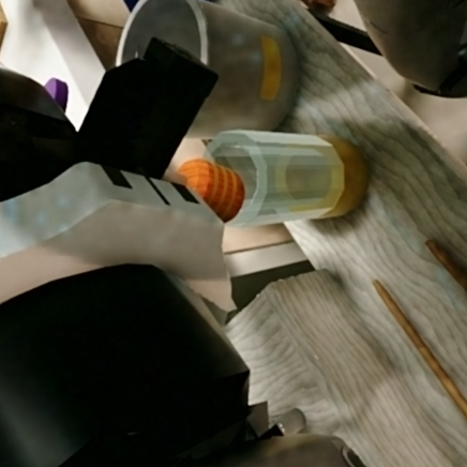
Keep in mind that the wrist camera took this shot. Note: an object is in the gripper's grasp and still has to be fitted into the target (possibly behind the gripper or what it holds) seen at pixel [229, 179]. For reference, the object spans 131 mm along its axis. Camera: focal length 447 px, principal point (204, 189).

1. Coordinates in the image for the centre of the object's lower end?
(229, 200)
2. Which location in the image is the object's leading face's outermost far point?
(215, 201)
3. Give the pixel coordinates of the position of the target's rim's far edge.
(205, 180)
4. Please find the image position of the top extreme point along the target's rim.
(228, 142)
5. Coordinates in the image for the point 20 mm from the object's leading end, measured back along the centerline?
(194, 187)
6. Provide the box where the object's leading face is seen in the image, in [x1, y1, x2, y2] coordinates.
[214, 176, 246, 224]
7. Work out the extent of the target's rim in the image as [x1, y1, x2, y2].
[206, 142, 256, 214]
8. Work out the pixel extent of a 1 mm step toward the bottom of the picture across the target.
2.1
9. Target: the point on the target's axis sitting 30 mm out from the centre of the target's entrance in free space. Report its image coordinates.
(180, 180)
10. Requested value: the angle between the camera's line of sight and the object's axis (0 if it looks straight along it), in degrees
55
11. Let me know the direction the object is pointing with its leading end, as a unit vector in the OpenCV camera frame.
[0.80, 0.29, 0.53]
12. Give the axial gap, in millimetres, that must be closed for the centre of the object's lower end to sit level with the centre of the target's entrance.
6.4 mm
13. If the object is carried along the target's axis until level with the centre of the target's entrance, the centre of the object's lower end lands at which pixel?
(239, 199)
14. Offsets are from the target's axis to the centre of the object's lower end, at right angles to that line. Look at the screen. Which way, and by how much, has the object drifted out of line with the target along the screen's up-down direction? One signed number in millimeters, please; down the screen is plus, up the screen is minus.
+9.8 mm
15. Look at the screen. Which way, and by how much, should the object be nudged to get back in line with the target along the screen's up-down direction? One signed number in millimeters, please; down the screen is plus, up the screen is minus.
-9.8 mm
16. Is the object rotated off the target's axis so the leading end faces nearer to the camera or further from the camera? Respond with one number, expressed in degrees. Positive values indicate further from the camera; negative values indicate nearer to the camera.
-7
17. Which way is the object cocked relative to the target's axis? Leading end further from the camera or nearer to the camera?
nearer
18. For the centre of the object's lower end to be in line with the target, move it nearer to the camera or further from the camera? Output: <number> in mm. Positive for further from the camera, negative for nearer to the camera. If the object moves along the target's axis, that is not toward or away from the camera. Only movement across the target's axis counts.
5.7
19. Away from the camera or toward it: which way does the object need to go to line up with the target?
away
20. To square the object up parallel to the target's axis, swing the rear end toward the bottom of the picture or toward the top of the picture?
down
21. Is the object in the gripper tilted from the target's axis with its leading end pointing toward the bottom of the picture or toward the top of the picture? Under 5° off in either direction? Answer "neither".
down
